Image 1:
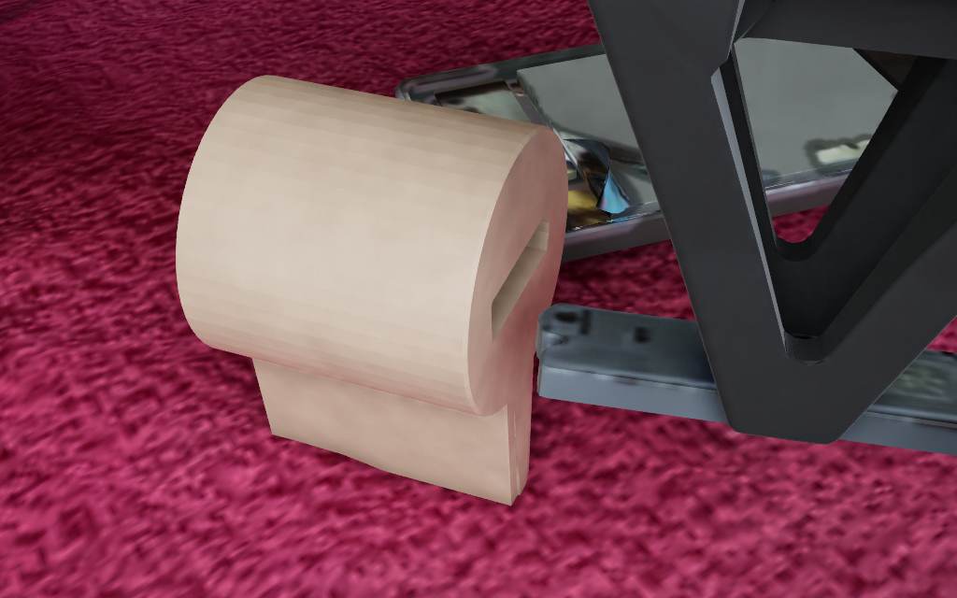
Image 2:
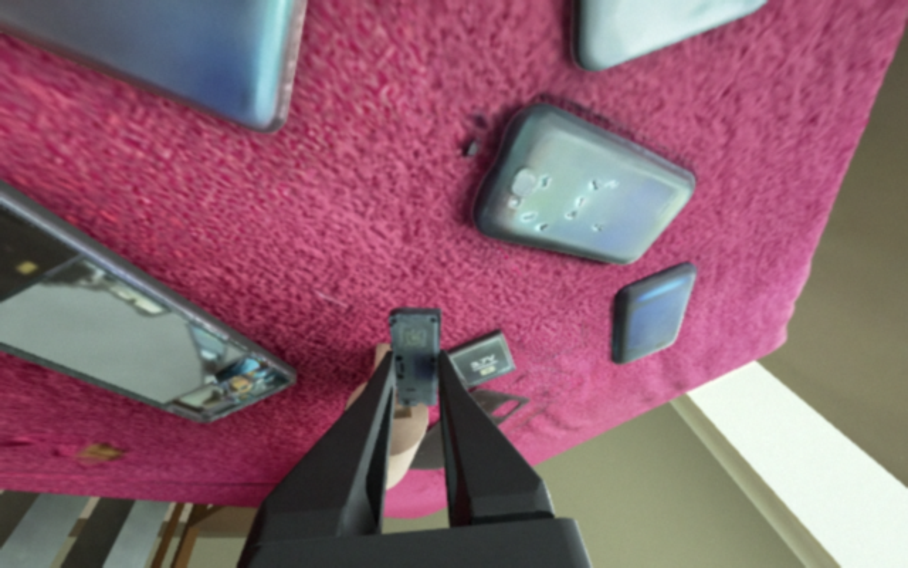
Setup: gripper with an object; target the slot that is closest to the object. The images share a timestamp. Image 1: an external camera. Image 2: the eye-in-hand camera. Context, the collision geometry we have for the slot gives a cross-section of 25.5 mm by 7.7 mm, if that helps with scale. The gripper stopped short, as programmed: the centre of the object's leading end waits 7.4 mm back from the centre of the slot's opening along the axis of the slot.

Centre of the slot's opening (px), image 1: (521, 273)
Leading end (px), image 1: (534, 345)
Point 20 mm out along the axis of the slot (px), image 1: (648, 301)
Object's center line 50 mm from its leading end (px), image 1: (886, 390)
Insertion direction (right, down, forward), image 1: [-0.93, -0.21, 0.30]
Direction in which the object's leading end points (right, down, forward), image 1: [-0.99, -0.13, 0.08]
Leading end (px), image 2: (417, 403)
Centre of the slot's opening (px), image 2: (387, 412)
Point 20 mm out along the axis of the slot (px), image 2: (394, 391)
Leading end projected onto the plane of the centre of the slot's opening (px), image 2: (415, 410)
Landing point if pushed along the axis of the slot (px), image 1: (486, 333)
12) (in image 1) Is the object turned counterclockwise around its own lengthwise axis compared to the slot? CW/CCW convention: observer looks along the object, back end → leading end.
No
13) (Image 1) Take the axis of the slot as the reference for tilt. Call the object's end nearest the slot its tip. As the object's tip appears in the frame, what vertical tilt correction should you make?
Tip tilted up
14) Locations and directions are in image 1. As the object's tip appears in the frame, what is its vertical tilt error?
Tip tilted down
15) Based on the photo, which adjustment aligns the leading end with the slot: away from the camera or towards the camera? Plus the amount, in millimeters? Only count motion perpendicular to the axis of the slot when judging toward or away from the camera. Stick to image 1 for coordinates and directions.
Away, 11.2 mm
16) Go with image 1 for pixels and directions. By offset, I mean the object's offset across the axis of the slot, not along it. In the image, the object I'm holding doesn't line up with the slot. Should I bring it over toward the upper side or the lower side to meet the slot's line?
upper
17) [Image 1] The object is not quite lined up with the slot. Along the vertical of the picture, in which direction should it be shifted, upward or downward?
Upward
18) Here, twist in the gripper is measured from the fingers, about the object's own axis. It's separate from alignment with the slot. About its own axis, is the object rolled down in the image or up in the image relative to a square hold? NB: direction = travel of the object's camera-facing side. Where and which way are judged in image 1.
Up
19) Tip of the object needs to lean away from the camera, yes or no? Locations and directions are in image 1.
Yes
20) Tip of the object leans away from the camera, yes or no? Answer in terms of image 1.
No
